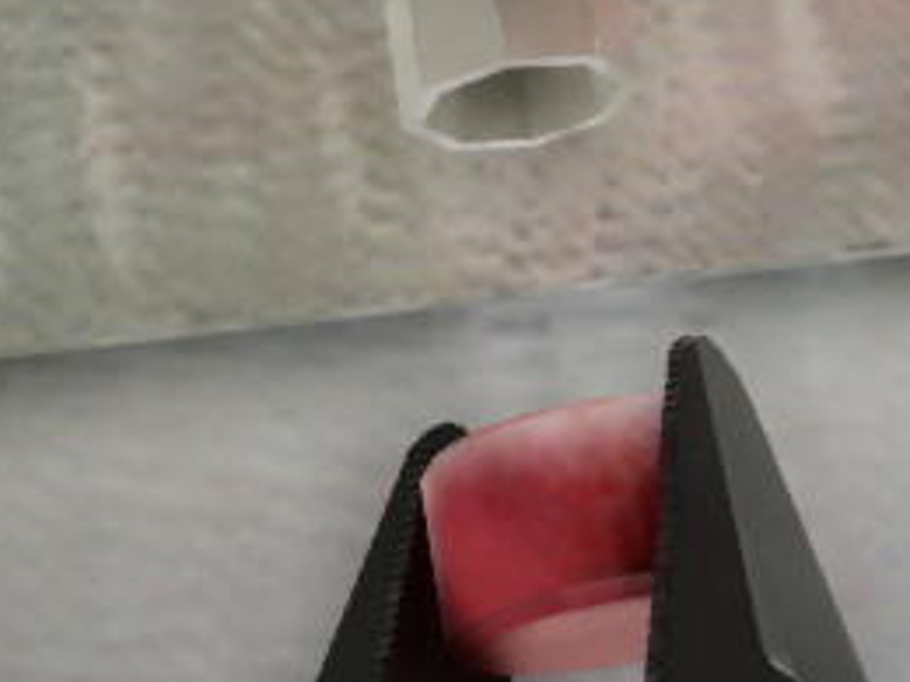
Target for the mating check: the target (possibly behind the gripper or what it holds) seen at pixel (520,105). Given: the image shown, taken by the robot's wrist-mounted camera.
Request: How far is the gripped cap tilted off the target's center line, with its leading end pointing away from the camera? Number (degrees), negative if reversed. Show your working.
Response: If it were straight, the gripped cap would be seen about 79° from end-on
It's seen about 73° from end-on
Its tail end leans 79 - 73 = 6° closer to the camera, so its leading end points farther from the camera
Answer: 6

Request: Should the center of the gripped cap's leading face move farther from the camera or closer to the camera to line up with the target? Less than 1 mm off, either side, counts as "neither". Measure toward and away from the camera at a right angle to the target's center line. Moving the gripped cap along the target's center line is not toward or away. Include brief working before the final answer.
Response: Leading end at (578, 450), target at (520, 105)
Gap along the axis ≈ 24.2 mm
Pushed straight on, it lands at (523, 137)
Its miss has a component of 32.0 px farther from the camera
Scale that way ≈ 4.82 px/mm
Offset = 32.0 / 4.82 = 6.6 mm
Answer: closer

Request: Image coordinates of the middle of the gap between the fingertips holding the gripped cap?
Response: (576, 387)

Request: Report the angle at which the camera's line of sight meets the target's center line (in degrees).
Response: 68 degrees

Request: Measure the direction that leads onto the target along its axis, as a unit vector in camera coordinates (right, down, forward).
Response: [-0.15, -0.89, 0.43]

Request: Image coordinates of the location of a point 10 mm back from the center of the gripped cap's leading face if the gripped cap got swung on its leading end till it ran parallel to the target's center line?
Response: (604, 593)

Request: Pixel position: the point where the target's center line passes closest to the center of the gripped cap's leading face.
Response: (577, 430)
